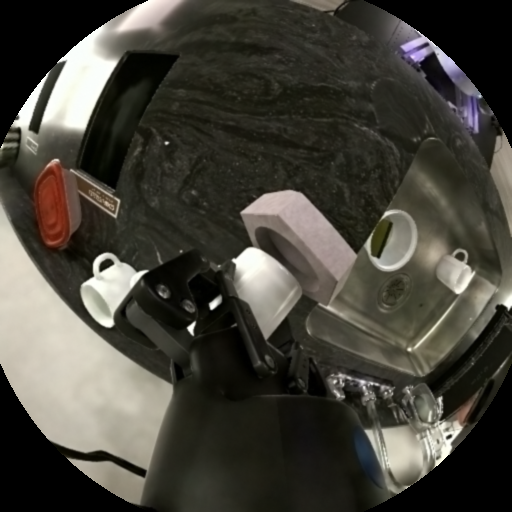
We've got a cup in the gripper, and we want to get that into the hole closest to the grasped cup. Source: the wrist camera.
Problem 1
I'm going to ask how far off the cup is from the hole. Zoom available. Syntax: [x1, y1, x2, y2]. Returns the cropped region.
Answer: [210, 200, 340, 330]
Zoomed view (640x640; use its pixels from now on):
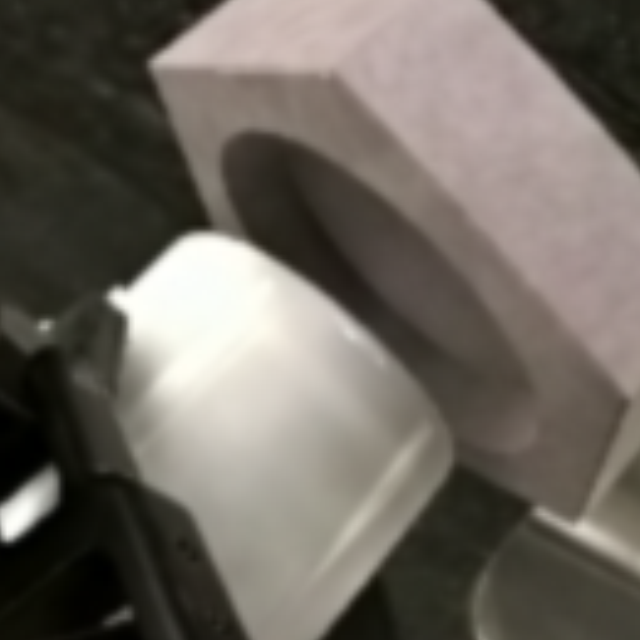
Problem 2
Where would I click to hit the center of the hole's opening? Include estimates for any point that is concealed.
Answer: [369, 301]
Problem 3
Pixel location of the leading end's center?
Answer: [316, 352]
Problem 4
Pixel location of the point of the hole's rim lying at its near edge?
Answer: [430, 240]
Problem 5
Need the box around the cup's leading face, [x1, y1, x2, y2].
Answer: [187, 228, 457, 465]
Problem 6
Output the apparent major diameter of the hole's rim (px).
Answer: 428
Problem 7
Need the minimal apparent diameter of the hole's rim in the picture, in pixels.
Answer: 141
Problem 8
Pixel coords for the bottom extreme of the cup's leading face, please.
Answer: [445, 465]
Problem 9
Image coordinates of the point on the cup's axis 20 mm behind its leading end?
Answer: [247, 432]
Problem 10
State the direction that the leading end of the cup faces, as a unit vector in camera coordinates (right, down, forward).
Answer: [0.66, -0.71, 0.26]
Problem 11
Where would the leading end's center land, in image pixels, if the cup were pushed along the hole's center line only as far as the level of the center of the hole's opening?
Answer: [337, 332]
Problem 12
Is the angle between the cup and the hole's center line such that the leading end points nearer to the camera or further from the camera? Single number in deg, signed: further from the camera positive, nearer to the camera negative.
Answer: 1
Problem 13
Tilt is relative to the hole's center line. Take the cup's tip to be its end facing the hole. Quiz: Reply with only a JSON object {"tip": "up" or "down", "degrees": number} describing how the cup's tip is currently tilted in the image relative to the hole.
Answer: {"tip": "up", "degrees": 5}
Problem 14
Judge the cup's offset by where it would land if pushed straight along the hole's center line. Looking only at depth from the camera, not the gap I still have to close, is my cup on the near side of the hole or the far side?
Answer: It's on the far side.
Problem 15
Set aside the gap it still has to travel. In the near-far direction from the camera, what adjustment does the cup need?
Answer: Move it nearer the camera.
